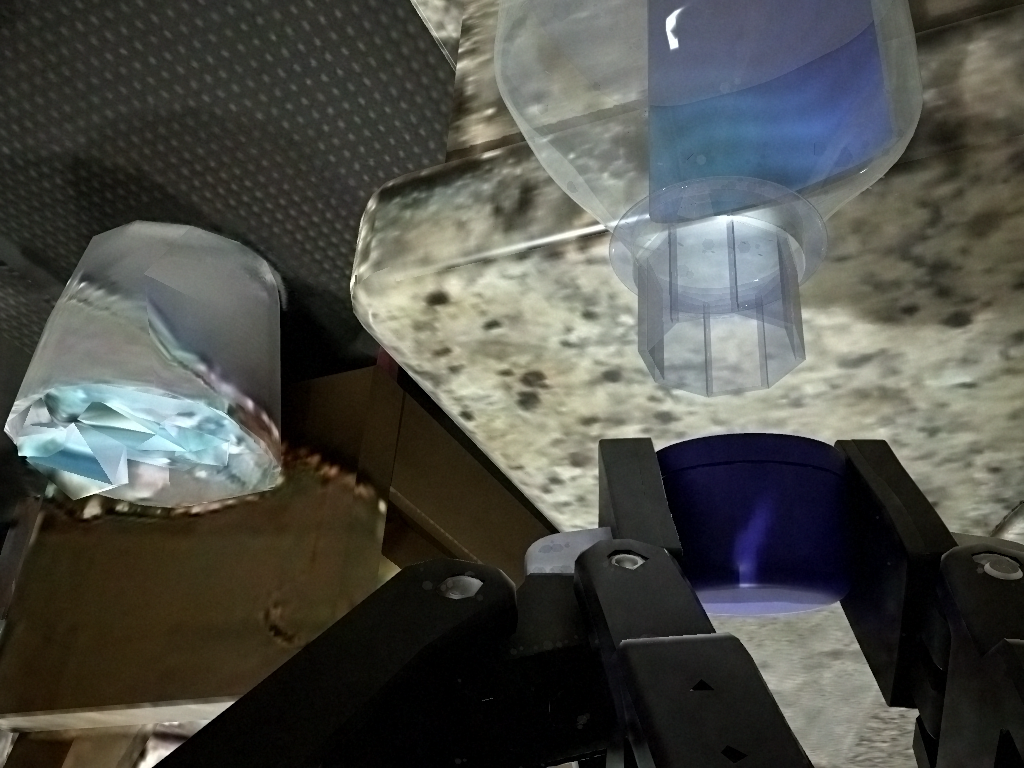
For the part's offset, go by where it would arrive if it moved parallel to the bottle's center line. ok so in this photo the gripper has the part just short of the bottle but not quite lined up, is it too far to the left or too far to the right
too far to the right

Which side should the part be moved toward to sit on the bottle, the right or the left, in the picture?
left

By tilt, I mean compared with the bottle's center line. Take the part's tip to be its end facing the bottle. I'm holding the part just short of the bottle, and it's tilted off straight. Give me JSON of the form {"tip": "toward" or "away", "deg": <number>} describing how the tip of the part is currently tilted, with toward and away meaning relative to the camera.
{"tip": "toward", "deg": 10}

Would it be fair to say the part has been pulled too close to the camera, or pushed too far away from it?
pushed

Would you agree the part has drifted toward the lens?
No

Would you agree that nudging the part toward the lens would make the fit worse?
No
